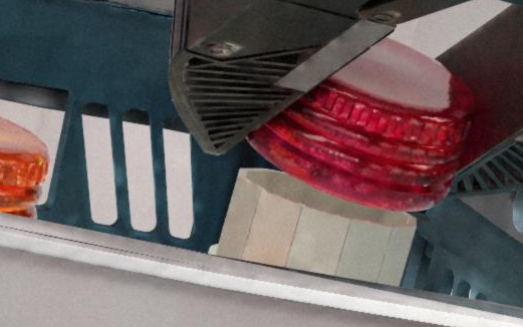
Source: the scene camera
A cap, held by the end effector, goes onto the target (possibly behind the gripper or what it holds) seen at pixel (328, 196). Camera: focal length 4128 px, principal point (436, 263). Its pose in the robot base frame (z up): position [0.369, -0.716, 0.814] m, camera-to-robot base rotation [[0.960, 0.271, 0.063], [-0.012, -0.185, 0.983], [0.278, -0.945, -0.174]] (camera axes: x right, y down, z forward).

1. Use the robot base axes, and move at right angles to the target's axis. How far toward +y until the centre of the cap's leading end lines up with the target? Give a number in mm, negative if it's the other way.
0

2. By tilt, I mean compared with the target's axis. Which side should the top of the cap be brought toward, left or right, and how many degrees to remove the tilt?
Left, 5°

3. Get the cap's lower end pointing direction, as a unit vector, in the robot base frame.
[-0.08, 0.21, -0.98]

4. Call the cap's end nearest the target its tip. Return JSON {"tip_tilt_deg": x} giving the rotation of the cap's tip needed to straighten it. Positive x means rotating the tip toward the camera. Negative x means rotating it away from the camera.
{"tip_tilt_deg": 12}

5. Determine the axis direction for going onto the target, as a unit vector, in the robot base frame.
[0.00, 0.00, -1.00]
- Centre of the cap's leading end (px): (341, 161)
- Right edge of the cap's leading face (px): (443, 200)
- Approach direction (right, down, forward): [-0.28, 0.94, 0.17]
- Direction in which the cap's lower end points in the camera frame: [-0.35, 0.86, 0.37]
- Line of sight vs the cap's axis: 69°
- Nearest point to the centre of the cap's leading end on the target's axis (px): (338, 161)
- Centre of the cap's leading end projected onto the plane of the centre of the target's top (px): (331, 197)
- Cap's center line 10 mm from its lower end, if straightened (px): (357, 107)
